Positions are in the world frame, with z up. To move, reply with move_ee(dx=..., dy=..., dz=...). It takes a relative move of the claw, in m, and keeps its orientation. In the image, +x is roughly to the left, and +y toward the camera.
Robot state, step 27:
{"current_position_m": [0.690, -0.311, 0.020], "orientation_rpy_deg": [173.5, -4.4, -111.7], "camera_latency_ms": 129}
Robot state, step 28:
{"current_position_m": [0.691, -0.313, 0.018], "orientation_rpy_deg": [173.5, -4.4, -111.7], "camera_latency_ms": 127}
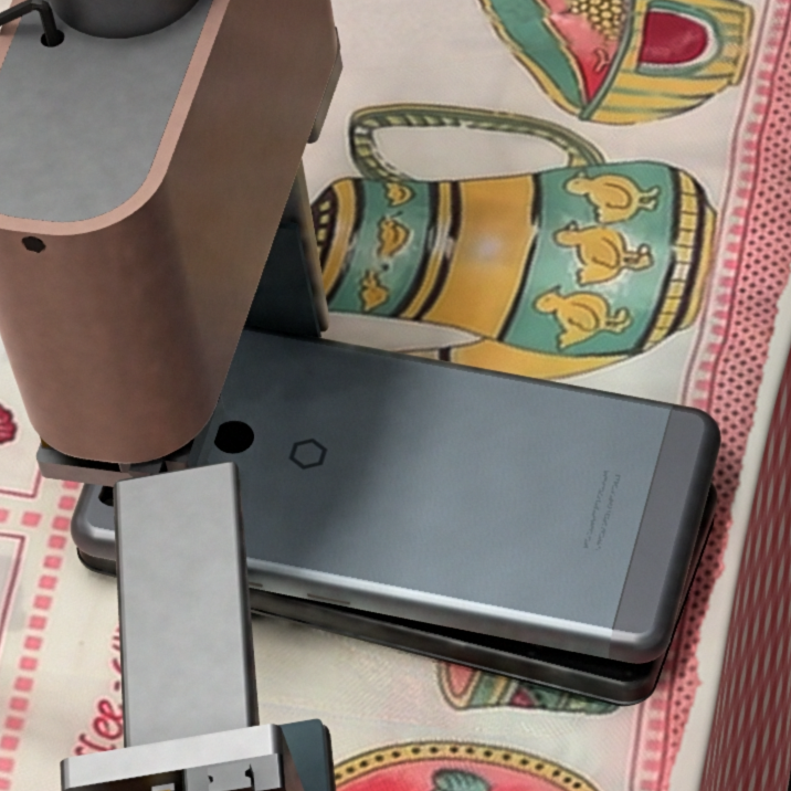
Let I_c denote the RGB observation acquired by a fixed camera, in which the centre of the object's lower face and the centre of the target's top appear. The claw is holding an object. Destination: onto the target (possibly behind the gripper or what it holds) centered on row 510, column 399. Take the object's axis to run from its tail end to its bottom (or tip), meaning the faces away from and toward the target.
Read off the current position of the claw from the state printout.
[0.691, -0.313, 0.018]
